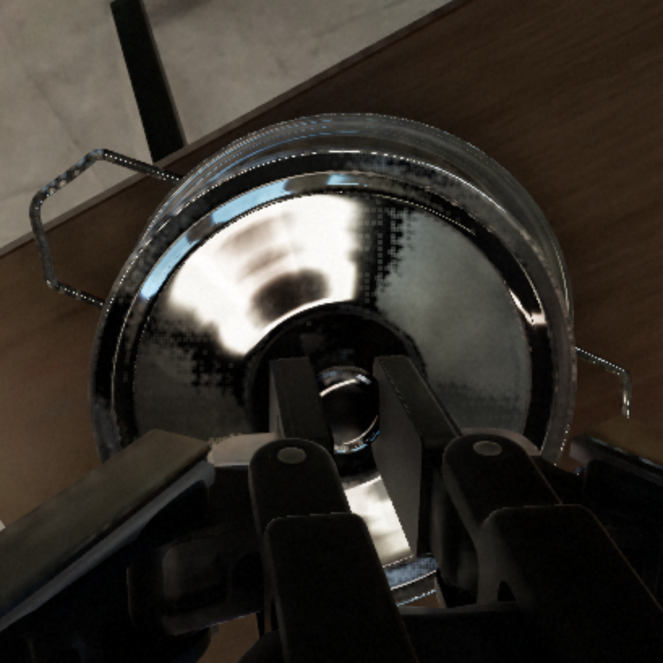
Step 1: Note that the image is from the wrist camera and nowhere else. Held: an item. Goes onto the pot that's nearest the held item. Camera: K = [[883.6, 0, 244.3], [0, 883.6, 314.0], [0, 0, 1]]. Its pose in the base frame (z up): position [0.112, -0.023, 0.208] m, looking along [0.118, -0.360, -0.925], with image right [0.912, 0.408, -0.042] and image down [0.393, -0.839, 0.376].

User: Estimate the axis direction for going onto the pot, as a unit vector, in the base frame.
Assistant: [0.00, 0.00, -1.00]
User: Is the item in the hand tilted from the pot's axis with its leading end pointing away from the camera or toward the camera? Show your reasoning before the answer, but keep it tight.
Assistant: Leading end at [334, 392]
10 mm back along its center line: [341, 408]
If it were straight, that would be at [336, 416]
The difference has a component of 6.9 px toward the camera
At about 4.62 px/mm, that's 6.9 / 4.62 = 1.5 mm
Its tail end leans asin(1.5 / 10) = 9° that way, so its leading end points away from the camera
So: Away
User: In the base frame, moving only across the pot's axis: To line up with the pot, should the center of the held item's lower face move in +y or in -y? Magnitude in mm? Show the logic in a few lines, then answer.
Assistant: Move right ≈ 3.0 mm, along [0.84, 0.54, 0.00]
Move away from the camera ≈ -3.1 mm, along [0.54, -0.84, 0.00]
y: 3.0 × 0.54 + -3.1 × -0.84 = 4.2 mm
So: 4.2 mm +y
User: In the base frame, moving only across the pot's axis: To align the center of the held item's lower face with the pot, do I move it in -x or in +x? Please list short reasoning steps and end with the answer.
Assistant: Move right ≈ 3.0 mm, along [0.84, 0.54, 0.00]
Move away from the camera ≈ -3.1 mm, along [0.54, -0.84, 0.00]
x: 3.0 × 0.84 + -3.1 × 0.54 = 0.8 mm
So: +x
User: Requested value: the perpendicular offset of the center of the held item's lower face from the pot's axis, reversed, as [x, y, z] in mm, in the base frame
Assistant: [0.8, 4.3, 0.0]
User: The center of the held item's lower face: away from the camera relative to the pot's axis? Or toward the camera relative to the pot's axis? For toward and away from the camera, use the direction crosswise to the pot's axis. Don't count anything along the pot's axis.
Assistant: Away
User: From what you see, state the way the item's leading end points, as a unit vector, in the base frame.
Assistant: [-0.02, -0.19, -0.98]
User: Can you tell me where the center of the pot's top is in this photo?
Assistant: [341, 341]
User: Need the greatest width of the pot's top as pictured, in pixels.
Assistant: 460
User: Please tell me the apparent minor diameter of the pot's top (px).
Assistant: 415
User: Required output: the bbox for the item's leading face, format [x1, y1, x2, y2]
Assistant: [90, 147, 572, 610]
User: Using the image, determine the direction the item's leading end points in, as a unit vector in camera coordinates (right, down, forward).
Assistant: [-0.05, -0.22, 0.97]
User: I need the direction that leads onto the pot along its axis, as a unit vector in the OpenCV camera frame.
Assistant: [0.04, -0.38, 0.93]
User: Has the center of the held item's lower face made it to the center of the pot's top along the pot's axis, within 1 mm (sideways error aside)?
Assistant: No
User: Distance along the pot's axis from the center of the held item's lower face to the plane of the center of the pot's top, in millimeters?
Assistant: 17.2 mm
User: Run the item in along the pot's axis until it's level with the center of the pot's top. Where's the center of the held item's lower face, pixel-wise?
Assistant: [330, 356]
